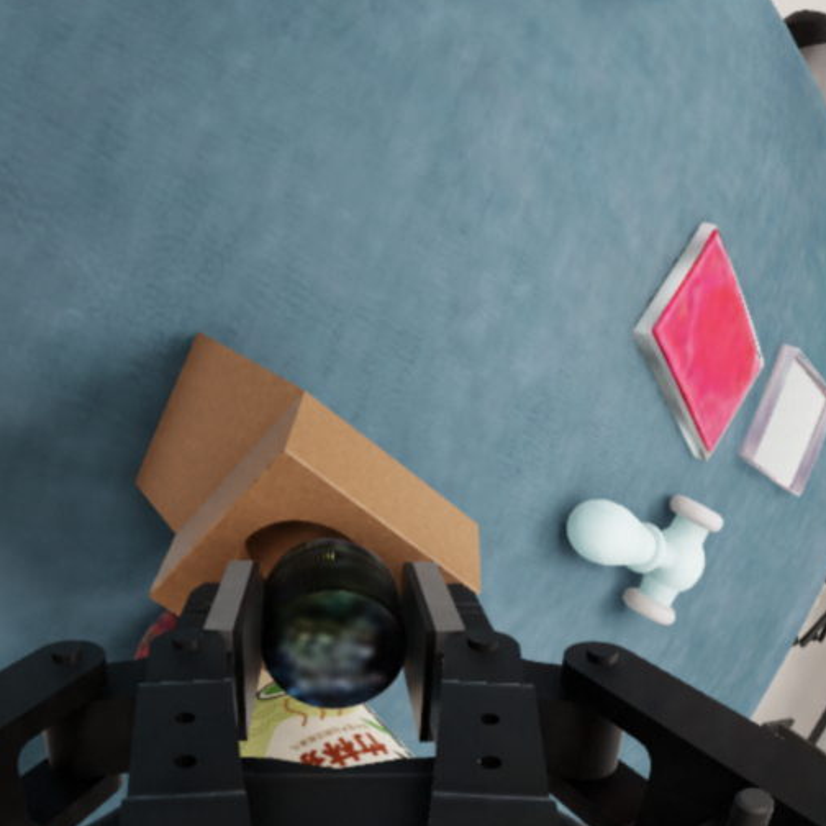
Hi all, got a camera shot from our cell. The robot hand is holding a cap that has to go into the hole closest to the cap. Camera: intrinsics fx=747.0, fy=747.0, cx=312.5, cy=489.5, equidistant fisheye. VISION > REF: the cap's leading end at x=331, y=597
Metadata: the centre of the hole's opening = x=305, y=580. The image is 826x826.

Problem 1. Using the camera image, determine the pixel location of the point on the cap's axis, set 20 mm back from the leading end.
x=334, y=652
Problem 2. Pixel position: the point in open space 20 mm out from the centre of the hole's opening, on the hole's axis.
x=290, y=643
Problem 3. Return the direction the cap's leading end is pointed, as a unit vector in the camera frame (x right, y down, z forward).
[-0.01, -0.42, 0.91]
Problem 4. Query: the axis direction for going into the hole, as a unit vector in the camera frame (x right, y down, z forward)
[0.15, -0.57, 0.81]
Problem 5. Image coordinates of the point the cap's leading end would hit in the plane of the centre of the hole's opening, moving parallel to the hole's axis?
x=335, y=576
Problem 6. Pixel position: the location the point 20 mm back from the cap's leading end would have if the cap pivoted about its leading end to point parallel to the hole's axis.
x=317, y=665
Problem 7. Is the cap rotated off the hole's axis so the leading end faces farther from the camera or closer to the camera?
Farther
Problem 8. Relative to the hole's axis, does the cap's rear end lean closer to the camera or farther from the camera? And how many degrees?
Closer, 11.7°
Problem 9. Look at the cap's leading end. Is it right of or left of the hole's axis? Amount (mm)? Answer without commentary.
Right, 6.4 mm
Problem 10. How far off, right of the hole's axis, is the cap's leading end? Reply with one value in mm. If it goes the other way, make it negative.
6.4
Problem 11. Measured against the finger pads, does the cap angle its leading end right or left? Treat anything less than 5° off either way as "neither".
neither
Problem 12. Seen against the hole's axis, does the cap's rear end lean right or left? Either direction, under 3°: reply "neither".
Right
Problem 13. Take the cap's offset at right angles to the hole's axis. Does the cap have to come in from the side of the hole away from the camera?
No
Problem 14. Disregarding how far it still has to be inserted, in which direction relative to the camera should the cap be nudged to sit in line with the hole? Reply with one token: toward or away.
away
